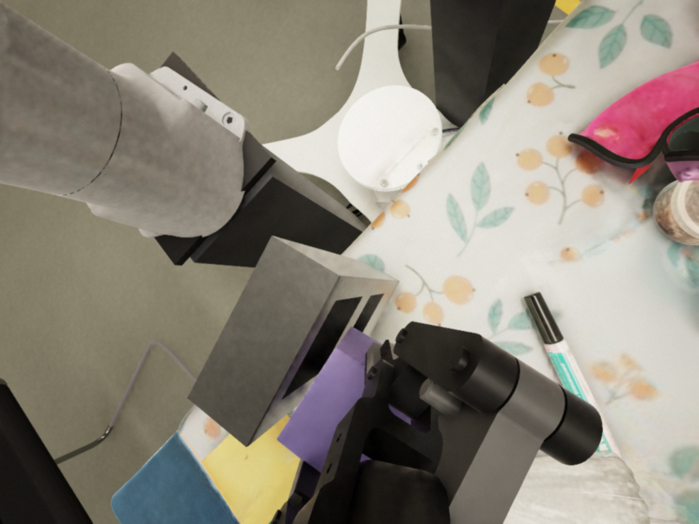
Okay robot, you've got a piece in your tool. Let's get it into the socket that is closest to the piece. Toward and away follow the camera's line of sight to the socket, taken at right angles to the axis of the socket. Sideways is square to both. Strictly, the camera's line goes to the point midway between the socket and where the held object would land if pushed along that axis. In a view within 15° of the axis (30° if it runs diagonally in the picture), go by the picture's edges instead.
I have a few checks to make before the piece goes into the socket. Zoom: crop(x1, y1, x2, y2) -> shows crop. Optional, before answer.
crop(140, 214, 450, 524)
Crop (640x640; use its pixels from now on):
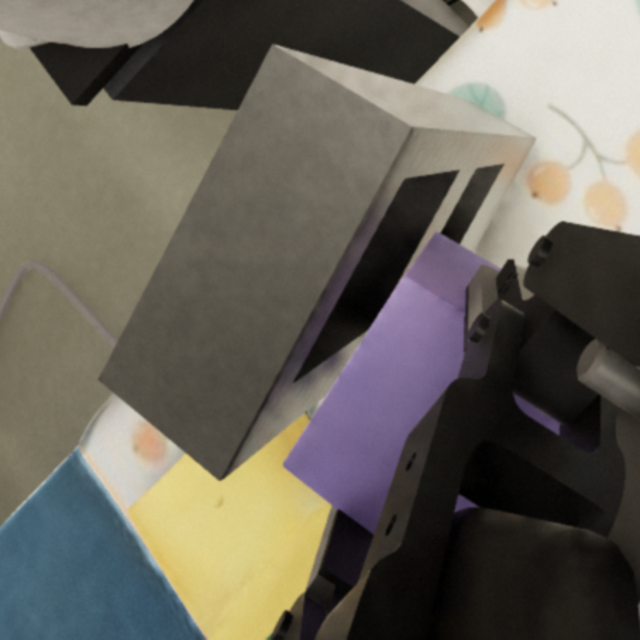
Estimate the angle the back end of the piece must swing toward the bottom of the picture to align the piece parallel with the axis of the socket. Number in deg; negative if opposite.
-1
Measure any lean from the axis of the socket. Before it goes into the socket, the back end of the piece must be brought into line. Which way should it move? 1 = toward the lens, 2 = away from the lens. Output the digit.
1
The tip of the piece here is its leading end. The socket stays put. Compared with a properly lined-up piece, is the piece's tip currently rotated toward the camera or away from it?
The tip is rotated 9° toward the camera.
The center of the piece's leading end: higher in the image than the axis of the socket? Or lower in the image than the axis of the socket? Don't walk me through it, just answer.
lower
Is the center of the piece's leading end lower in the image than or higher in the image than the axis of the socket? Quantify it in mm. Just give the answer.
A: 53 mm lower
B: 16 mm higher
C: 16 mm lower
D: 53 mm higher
C
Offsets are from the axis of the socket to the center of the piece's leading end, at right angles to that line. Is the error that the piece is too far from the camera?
No
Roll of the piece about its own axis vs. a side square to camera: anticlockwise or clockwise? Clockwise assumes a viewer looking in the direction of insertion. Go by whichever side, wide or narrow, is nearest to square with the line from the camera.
anticlockwise
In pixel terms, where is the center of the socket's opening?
(386, 263)
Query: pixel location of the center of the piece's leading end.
(368, 332)
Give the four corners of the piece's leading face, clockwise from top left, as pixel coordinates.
(436, 229), (343, 373), (279, 465), (402, 275)
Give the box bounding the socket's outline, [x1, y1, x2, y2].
[292, 169, 460, 384]
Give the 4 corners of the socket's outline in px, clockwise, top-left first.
(404, 177), (460, 169), (373, 326), (292, 384)
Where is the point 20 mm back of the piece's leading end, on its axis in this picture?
(436, 380)
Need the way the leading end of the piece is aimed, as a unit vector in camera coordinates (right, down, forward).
[-0.83, -0.54, 0.12]
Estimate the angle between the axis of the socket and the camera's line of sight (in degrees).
78 degrees
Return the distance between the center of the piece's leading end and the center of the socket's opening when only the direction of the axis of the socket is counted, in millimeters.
7 mm
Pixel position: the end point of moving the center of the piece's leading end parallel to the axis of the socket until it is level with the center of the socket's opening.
(346, 316)
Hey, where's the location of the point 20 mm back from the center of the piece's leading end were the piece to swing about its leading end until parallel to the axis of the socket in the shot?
(436, 380)
